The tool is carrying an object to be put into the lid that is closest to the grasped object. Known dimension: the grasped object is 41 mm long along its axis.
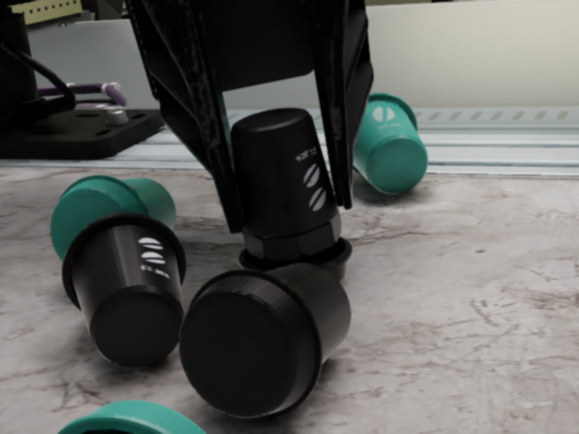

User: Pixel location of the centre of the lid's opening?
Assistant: (294, 250)

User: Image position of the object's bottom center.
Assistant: (295, 241)

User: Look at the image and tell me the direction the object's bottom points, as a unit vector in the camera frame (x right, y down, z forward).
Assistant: [0.19, 0.92, 0.34]

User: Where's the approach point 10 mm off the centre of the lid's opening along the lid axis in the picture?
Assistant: (291, 221)

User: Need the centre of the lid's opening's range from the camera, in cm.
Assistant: 31.2 cm

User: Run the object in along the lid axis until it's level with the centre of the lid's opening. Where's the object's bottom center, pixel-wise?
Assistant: (296, 250)

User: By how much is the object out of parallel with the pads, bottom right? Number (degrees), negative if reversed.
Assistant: 1

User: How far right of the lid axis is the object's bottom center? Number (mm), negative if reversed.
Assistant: 0.4

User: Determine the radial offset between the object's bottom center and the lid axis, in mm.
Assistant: 0.4 mm
